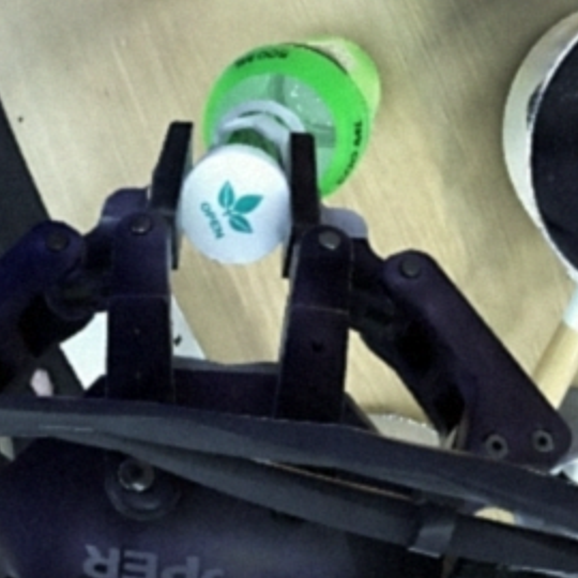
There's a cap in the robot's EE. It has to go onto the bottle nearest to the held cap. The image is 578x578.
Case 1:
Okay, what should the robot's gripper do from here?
Swing the cap's tail end 14.5° left and 6.7° down in the image, pivoting on its leading end. Shift the cap 0.81 cm up in the image. Then slide it straight on.

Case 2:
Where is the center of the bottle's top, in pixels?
(244, 161)

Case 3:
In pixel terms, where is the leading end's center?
(236, 195)

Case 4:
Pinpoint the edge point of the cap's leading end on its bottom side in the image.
(238, 245)

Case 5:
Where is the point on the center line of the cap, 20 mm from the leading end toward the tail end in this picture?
(235, 208)

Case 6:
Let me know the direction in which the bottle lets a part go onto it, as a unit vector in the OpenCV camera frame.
[0.17, -0.19, 0.97]

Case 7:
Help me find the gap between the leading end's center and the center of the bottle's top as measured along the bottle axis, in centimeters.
0.83 cm

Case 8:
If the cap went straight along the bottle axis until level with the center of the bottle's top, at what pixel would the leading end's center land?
(244, 188)

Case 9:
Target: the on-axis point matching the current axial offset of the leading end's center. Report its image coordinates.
(237, 168)
